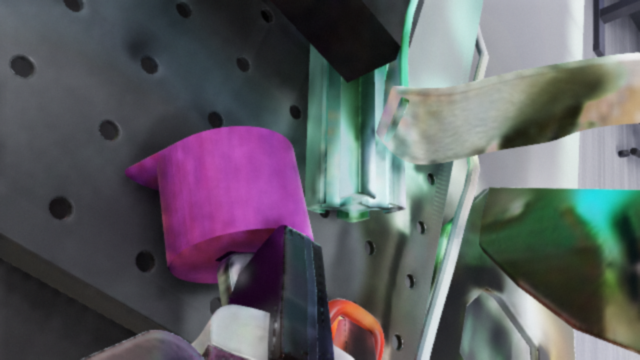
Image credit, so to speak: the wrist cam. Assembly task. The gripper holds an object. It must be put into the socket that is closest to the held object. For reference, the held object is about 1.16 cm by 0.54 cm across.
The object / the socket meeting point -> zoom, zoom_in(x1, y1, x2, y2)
zoom_in(170, 200, 300, 330)
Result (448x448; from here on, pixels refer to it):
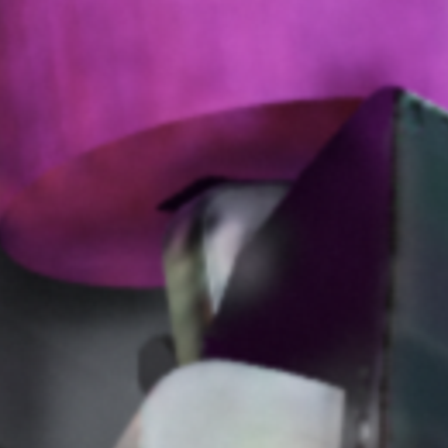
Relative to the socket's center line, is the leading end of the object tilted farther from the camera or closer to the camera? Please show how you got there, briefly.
If it were straight, the object would be seen about 70° from end-on
It's seen about 76° from end-on
Its rear end leans 76 - 70 = 6° farther from the camera, so its leading end points closer to the camera
Final answer: Closer
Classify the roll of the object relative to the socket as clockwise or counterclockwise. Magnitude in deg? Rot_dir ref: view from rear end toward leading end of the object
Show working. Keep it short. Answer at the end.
Across its leading end, its midline runs from (178, 190) to (306, 186)
Matched to the socket, that would run from (185, 186) to (299, 189)
So it's rolled about 10° counterclockwise
Final answer: 10° counterclockwise
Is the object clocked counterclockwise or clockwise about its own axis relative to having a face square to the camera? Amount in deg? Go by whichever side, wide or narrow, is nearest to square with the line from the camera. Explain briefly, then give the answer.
Across its leading end, its midline runs from (178, 190) to (306, 186)
Square to the camera, that would run from (171, 200) to (316, 175)
So it's rolled about 31° clockwise
Final answer: 31° clockwise
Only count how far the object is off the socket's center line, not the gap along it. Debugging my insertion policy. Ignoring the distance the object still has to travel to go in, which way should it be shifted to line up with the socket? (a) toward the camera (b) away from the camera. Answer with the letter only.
b
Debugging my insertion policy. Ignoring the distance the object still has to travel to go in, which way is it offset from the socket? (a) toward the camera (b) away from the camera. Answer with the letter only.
a
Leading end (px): (244, 188)
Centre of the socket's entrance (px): (250, 200)
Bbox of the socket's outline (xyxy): [150, 175, 347, 224]
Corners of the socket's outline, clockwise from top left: (150, 210), (205, 175), (347, 191), (292, 224)
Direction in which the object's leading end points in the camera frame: [-0.20, -0.92, 0.33]
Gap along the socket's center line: 1.2 mm
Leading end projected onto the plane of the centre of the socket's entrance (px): (241, 171)
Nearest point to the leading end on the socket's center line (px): (253, 216)
